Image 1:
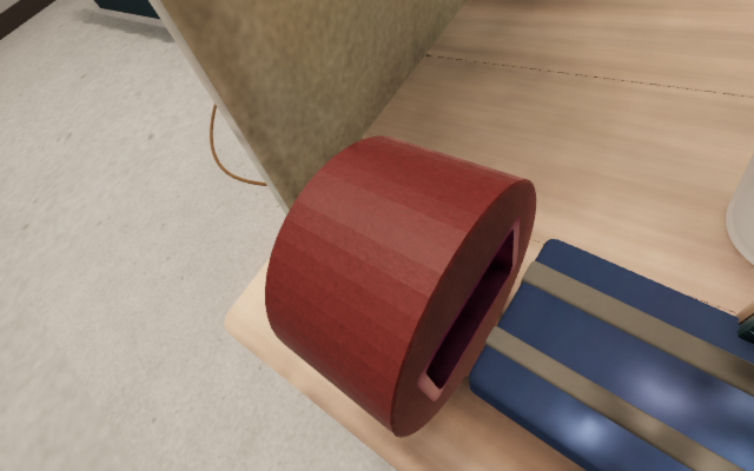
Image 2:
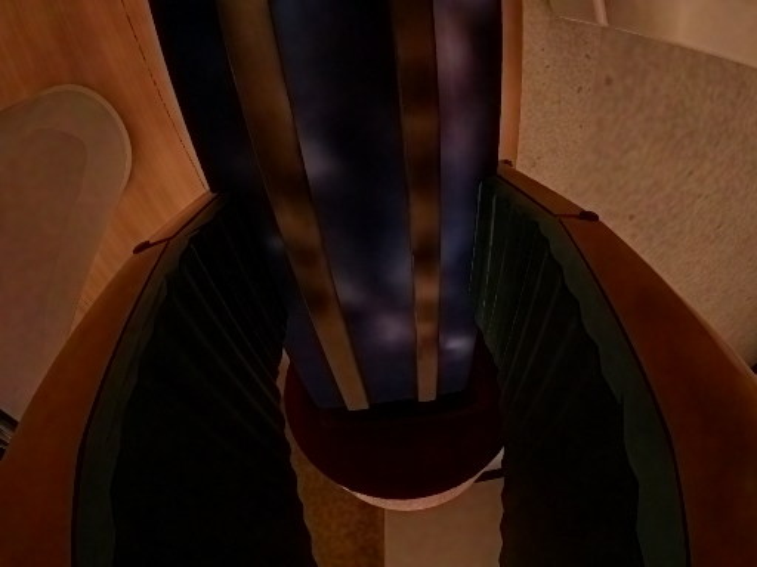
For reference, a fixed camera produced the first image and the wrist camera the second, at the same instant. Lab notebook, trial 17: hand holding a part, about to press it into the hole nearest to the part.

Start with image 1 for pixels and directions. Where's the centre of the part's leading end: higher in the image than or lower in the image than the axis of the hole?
Higher
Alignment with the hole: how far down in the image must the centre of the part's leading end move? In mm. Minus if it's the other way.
4.3
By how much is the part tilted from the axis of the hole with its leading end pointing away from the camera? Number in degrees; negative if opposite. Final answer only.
-4
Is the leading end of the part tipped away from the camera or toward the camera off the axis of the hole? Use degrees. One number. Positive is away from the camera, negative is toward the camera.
-4
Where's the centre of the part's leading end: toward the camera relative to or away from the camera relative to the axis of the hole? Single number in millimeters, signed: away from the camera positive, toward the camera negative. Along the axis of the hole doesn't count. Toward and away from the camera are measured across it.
0.8
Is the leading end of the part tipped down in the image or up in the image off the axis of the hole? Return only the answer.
Up
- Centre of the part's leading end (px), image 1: [505, 313]
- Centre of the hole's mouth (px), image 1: [475, 311]
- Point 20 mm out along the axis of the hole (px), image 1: [529, 340]
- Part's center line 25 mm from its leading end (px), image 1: [578, 354]
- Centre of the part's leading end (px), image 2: [388, 369]
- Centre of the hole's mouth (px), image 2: [401, 377]
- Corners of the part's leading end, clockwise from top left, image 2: [319, 344], [450, 327], [467, 395], [317, 414]
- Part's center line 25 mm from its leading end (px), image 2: [381, 330]
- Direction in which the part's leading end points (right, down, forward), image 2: [0.11, 0.71, 0.70]
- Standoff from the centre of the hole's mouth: 9.3 mm
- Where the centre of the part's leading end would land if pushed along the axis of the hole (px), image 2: [390, 379]
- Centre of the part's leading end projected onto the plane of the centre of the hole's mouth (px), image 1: [481, 301]
